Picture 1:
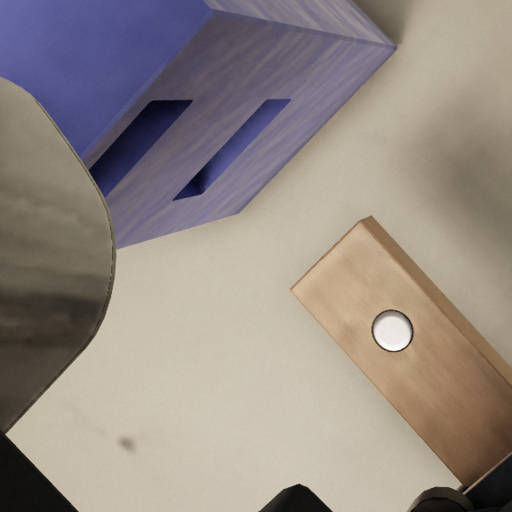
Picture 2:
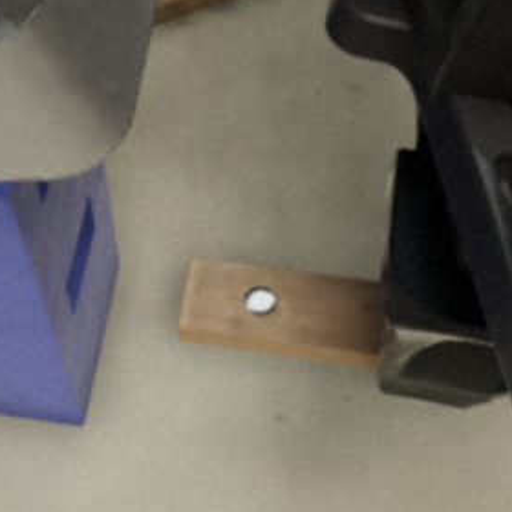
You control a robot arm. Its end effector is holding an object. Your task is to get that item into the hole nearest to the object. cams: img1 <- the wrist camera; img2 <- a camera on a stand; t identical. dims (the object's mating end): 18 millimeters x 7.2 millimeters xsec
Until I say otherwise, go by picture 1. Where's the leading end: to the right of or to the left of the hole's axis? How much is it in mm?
0.2 mm right
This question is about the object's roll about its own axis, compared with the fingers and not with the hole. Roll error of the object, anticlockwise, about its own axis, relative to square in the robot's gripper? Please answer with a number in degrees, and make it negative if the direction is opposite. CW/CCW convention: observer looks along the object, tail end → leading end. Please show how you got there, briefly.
Across its leading end, its midline runs from [295, 286] to [365, 216]
Square in the fingers, that would run from [294, 286] to [366, 216]
So it's rolled about 1° anticlockwise
=> +1
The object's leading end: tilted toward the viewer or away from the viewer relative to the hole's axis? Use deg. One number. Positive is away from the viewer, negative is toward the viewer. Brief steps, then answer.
If it were straight, the object would be seen about 85° from end-on
It's seen about 84° from end-on
Its tail end leans 85 - 84 = 1° toward the viewer, so its leading end points away from the viewer
=> +1
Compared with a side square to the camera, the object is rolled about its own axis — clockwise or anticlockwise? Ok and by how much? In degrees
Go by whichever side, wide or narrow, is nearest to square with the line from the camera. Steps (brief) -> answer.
Across its leading end, its midline runs from [295, 286] to [365, 216]
Square to the camera, that would run from [291, 287] to [368, 216]
So it's rolled about 19° anticlockwise
=> 19° anticlockwise
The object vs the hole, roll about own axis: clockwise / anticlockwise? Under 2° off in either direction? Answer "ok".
ok
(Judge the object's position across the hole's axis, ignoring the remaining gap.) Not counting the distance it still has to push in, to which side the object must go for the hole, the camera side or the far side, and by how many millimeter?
To the camera side, 8.5 mm.
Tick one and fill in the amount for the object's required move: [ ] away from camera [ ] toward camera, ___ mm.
Toward camera, 8.5 mm
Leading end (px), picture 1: [329, 251]
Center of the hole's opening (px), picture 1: [232, 149]
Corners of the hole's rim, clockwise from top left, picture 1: [266, 99], [292, 98], [202, 194], [170, 201]
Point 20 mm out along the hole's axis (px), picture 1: [314, 237]
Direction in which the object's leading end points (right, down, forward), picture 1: [-0.67, -0.73, 0.15]
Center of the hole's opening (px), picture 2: [81, 256]
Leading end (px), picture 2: [183, 298]
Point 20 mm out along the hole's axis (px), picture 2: [172, 268]
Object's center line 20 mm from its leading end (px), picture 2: [273, 310]
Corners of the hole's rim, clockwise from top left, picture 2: [89, 193], [95, 228], [73, 317], [65, 287]
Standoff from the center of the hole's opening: 22.7 mm
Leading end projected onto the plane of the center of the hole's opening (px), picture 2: [83, 284]
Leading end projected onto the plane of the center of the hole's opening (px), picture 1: [241, 156]
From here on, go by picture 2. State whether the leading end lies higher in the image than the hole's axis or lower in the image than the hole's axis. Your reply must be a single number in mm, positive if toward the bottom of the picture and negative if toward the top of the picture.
+6.1
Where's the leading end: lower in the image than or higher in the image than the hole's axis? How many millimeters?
6.1 mm lower
